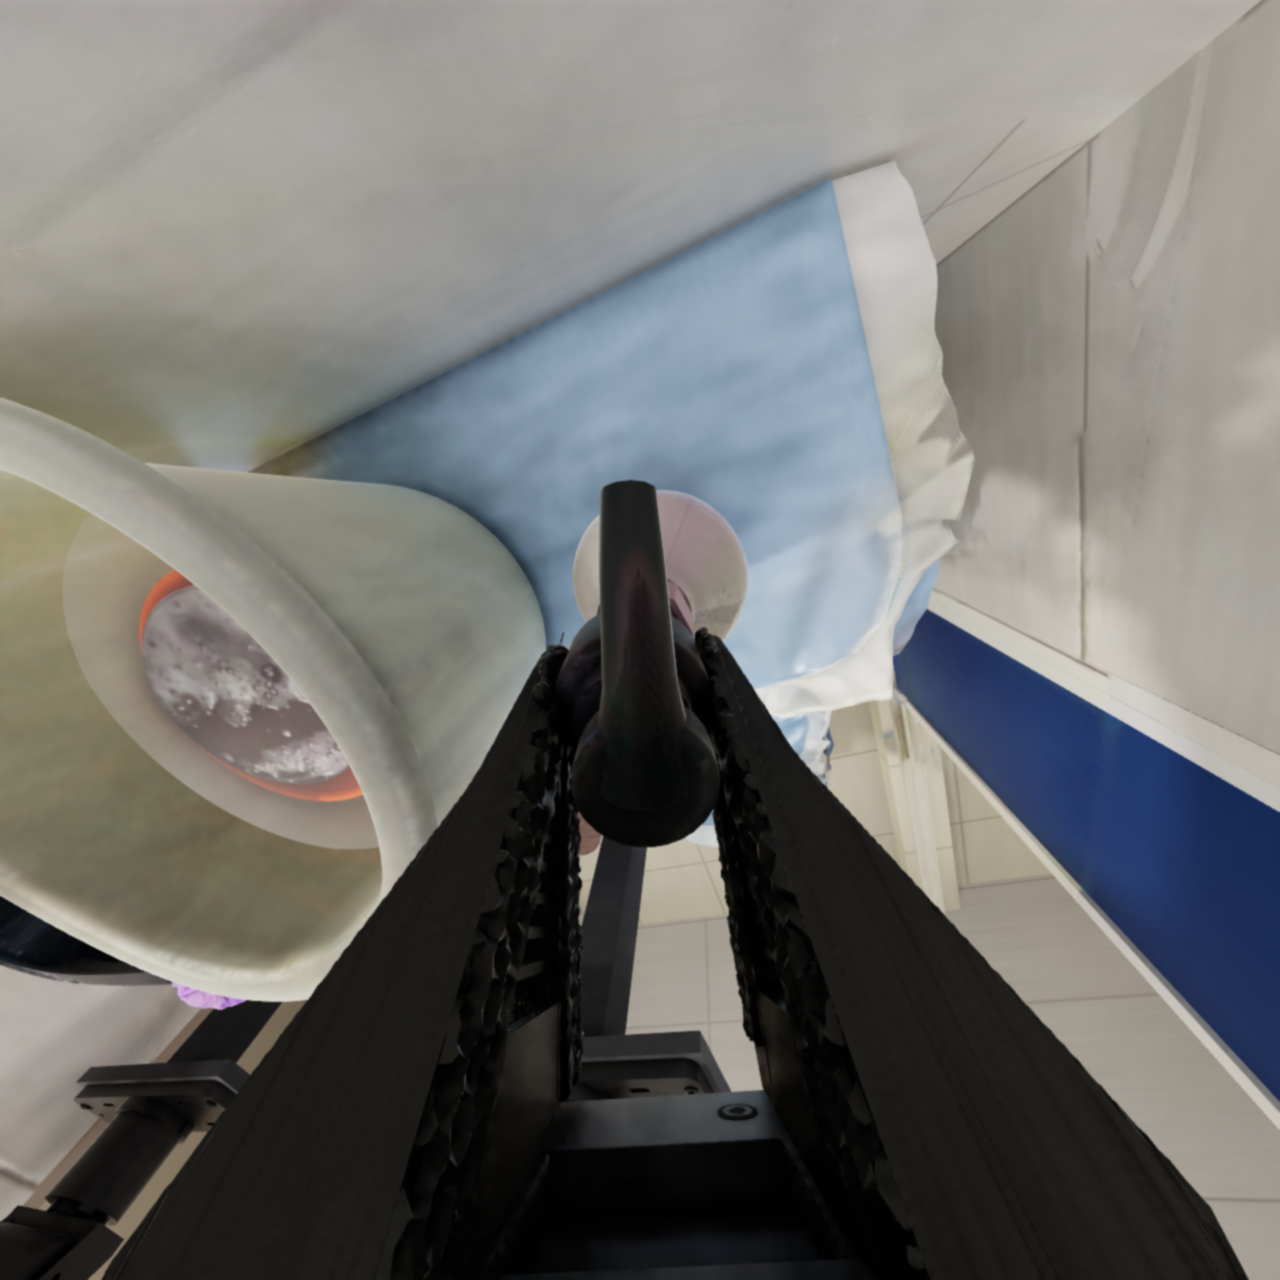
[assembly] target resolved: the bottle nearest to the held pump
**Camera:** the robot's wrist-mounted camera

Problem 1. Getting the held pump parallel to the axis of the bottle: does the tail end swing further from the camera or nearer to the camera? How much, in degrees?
further, 6°

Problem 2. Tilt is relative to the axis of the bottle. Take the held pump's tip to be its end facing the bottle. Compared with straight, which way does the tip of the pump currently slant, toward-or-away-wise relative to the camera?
Away from the camera

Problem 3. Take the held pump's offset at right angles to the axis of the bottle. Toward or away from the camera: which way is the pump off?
Away from the camera

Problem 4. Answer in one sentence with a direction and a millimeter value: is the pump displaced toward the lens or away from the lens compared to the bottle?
It is displaced 4 mm away from the lens.

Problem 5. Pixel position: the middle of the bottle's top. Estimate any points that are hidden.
[640, 637]

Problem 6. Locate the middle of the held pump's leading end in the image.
[634, 671]

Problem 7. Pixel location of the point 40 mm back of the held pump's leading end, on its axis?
[632, 787]

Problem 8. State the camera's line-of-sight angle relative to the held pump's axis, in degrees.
22°

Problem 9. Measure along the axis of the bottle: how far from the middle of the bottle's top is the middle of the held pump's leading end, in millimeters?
11 mm

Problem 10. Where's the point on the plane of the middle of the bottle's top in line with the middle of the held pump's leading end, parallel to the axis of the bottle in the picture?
[640, 651]
